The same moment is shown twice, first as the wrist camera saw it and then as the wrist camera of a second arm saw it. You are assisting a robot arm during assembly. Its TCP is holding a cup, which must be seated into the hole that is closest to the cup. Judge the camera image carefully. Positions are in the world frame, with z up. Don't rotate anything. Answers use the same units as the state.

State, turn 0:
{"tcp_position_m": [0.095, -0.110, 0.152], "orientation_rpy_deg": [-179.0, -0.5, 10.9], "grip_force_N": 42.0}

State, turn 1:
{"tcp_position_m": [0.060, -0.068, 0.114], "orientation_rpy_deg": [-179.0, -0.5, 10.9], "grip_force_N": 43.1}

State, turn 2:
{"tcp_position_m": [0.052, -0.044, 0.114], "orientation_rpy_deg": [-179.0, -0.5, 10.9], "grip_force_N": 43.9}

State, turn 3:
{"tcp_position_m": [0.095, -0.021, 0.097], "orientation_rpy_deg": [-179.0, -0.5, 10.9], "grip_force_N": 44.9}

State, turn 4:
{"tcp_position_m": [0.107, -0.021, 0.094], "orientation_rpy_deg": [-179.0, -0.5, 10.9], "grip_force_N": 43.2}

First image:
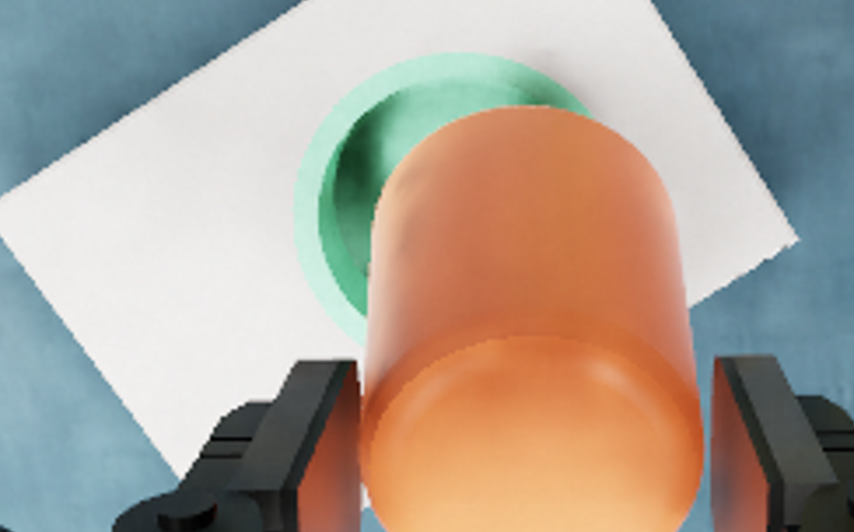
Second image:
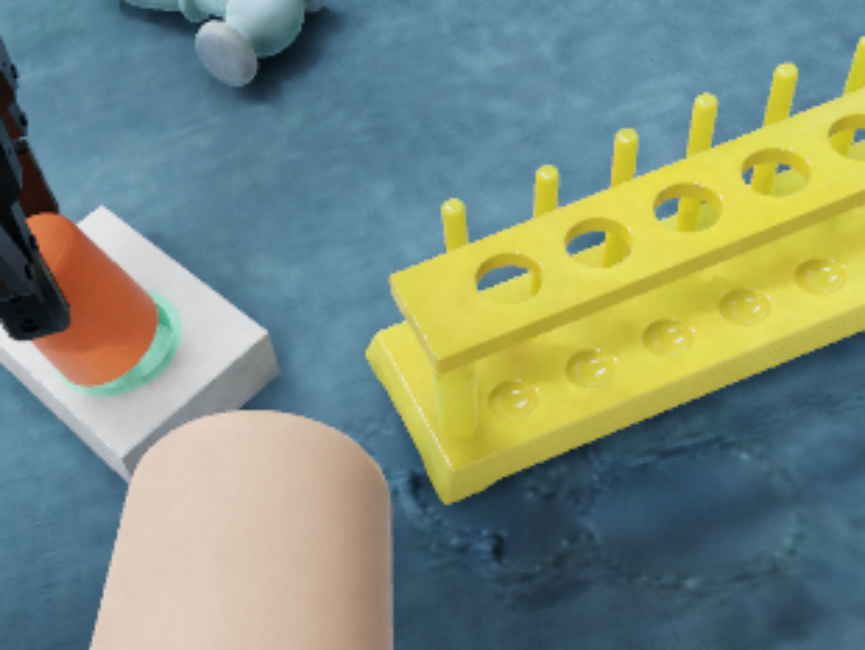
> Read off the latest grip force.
43.2 N
